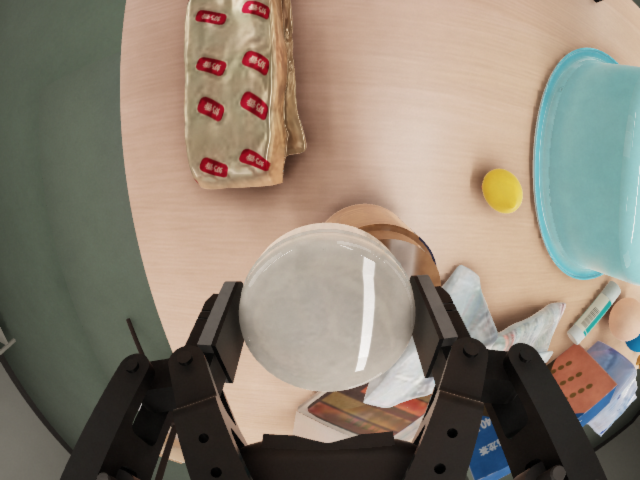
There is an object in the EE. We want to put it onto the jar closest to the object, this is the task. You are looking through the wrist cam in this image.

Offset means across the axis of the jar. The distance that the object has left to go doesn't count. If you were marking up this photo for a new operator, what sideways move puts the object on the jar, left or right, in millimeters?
Right, 25.0 mm

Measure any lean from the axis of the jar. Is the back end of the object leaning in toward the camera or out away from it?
toward

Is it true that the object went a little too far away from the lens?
No

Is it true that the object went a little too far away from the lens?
No
